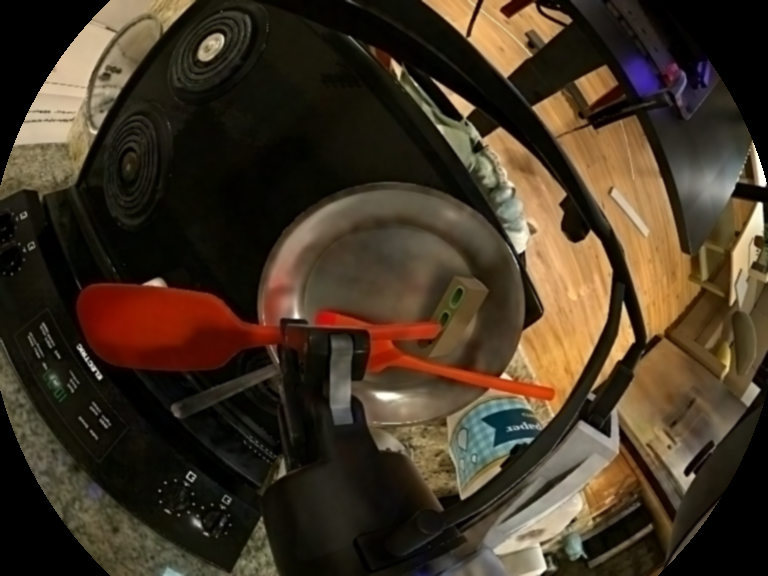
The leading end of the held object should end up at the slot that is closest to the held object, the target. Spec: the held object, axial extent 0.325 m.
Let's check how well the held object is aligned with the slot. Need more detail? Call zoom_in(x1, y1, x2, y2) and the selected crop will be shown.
zoom_in(380, 290, 480, 390)
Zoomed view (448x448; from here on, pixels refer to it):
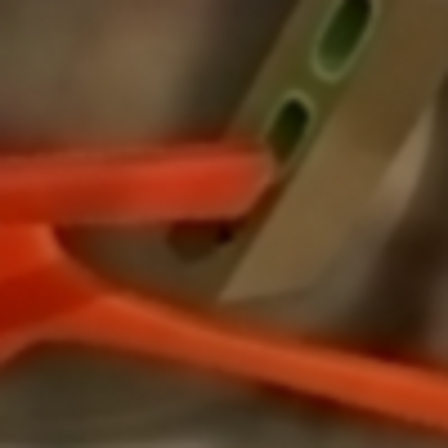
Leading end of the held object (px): (260, 177)
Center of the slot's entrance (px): (282, 138)
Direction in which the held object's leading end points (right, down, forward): [0.83, 0.05, 0.55]
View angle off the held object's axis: 45°
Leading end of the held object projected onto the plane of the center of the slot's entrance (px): (285, 175)
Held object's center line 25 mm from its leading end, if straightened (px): (187, 182)
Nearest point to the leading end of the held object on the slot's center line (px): (257, 139)
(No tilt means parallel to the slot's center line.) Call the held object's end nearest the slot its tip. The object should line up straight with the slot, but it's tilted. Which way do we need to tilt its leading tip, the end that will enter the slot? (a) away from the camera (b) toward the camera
a
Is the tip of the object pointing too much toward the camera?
Yes
